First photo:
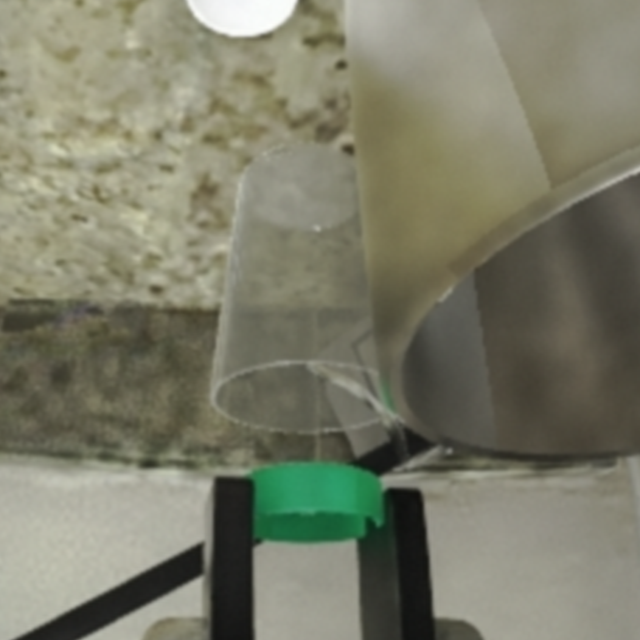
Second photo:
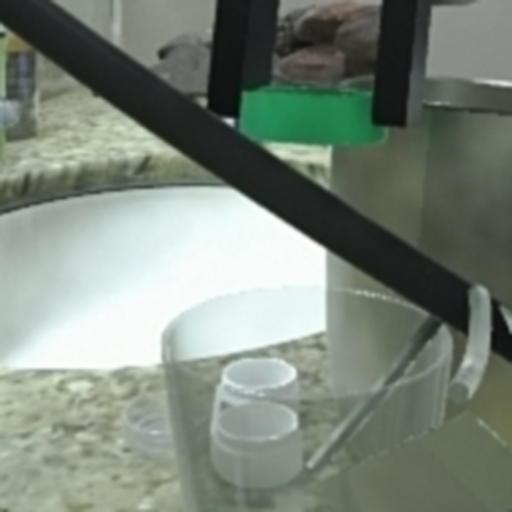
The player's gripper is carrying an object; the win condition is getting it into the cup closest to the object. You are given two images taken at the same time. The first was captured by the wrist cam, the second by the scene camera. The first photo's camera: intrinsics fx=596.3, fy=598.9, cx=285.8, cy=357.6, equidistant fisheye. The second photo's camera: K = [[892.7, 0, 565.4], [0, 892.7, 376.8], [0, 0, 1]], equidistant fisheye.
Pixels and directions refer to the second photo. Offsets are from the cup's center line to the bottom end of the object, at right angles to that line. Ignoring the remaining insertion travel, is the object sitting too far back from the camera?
Yes.
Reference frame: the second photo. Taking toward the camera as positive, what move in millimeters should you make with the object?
31 mm
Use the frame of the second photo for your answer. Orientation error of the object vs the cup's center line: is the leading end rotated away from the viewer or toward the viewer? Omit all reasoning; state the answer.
Toward
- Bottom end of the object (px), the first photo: (308, 484)
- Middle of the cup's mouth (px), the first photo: (307, 402)
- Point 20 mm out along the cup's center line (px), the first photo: (307, 474)
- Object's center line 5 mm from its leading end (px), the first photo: (308, 508)
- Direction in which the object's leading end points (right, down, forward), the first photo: [0.01, -0.87, 0.48]
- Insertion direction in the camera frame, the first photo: [0.01, -0.90, 0.43]
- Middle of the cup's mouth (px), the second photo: (306, 333)
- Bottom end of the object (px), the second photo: (312, 137)
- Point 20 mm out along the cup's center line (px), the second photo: (309, 224)
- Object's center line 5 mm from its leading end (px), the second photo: (314, 112)
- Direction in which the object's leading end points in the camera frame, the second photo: [-0.11, 0.93, 0.34]
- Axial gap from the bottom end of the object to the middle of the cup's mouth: 30 mm
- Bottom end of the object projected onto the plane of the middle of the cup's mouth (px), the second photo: (306, 278)
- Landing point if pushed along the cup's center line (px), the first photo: (308, 352)
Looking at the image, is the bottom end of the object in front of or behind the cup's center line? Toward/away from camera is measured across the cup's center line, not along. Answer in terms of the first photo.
In front
